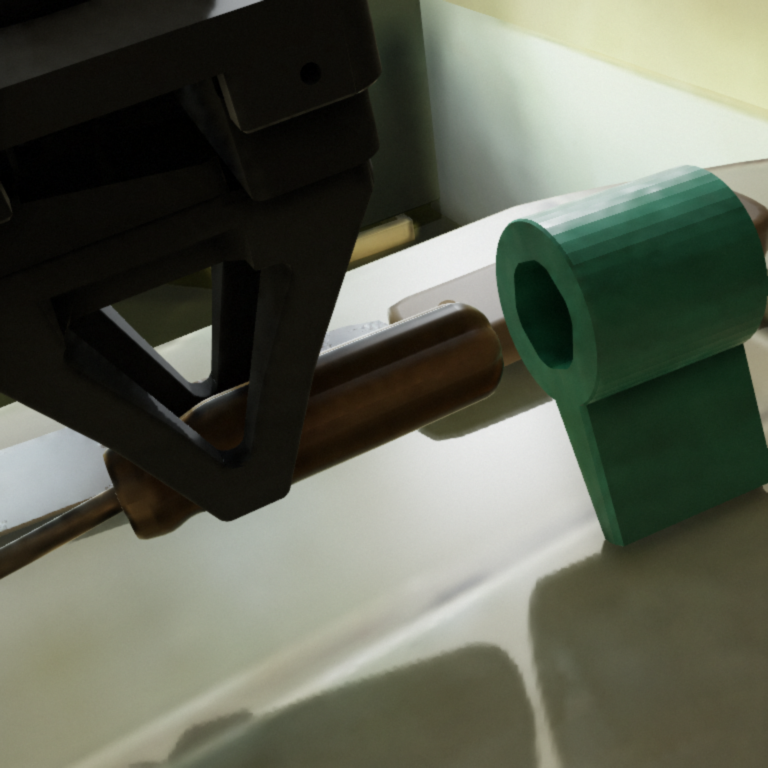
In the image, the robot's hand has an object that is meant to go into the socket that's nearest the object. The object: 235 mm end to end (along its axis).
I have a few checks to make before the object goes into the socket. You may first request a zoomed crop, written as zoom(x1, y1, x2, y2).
zoom(240, 100, 680, 540)
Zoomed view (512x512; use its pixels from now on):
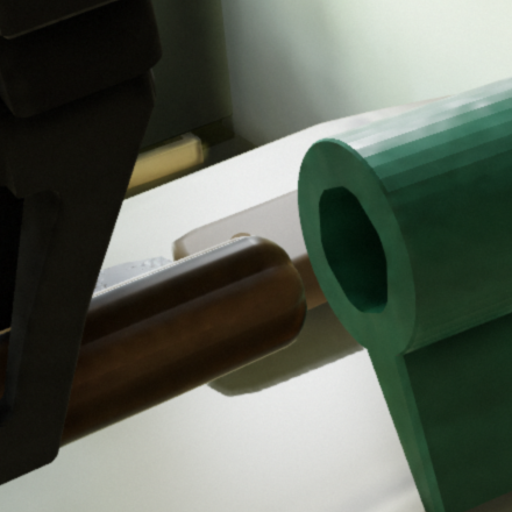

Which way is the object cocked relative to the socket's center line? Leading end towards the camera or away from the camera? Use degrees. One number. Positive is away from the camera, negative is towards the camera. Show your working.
If it were straight, the object would be seen about 69° from end-on
It's seen about 72° from end-on
Its back end leans 72 - 69 = 3° away from the camera, so its leading end points towards the camera
=> -3

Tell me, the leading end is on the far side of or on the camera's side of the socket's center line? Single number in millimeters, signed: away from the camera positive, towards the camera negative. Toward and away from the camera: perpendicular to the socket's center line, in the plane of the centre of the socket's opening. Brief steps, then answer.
Leading end at [294, 275], socket at [352, 250]
Gap along the axis ≈ 10.5 mm
Pushed straight in, it lands at [343, 257]
Its miss has a component of 10.0 px away from the camera
Scale that way ≈ 2.24 px/mm
Offset = 10.0 / 2.24 = 4.5 mm
=> 4.5

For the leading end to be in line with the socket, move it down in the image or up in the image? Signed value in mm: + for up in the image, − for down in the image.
0.7

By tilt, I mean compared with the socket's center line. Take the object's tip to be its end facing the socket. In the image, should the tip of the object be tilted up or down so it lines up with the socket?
down

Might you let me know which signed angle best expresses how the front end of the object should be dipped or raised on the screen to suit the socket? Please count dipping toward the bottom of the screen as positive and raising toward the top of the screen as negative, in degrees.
+5°
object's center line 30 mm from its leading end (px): [148, 342]
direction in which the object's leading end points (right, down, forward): [0.89, -0.41, 0.19]
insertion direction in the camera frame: [0.91, -0.33, 0.24]
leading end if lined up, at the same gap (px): [301, 269]
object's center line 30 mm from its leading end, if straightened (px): [145, 329]
